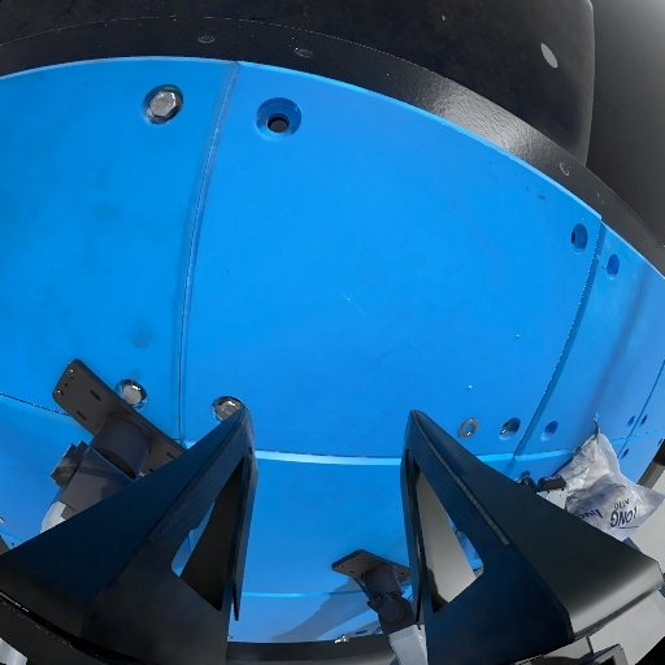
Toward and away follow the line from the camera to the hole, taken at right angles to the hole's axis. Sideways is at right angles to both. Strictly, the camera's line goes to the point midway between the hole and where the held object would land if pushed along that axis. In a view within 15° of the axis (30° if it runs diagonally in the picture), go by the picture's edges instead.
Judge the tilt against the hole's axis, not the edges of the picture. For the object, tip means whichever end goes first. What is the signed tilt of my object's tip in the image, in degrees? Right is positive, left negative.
17.7°
